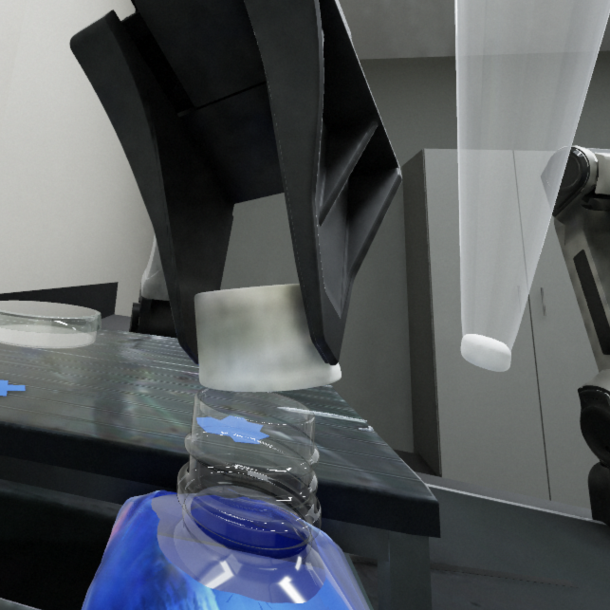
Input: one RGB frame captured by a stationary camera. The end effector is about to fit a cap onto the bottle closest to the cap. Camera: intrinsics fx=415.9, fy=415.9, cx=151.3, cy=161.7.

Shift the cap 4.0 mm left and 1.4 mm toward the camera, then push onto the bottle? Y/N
No. Swing the cap's top 11° right and 3° toward the camera, pivoting on its lower end. Then make that move, and guide it straight on.
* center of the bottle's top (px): (253, 401)
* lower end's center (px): (268, 378)
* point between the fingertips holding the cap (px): (254, 353)
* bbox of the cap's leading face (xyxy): [199, 368, 341, 392]
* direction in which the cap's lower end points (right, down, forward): [0.08, 0.94, -0.34]
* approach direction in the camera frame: [-0.10, 0.97, -0.24]
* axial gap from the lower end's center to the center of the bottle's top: 6.6 mm
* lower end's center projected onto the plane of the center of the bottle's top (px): (267, 403)
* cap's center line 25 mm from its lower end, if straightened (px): (271, 290)
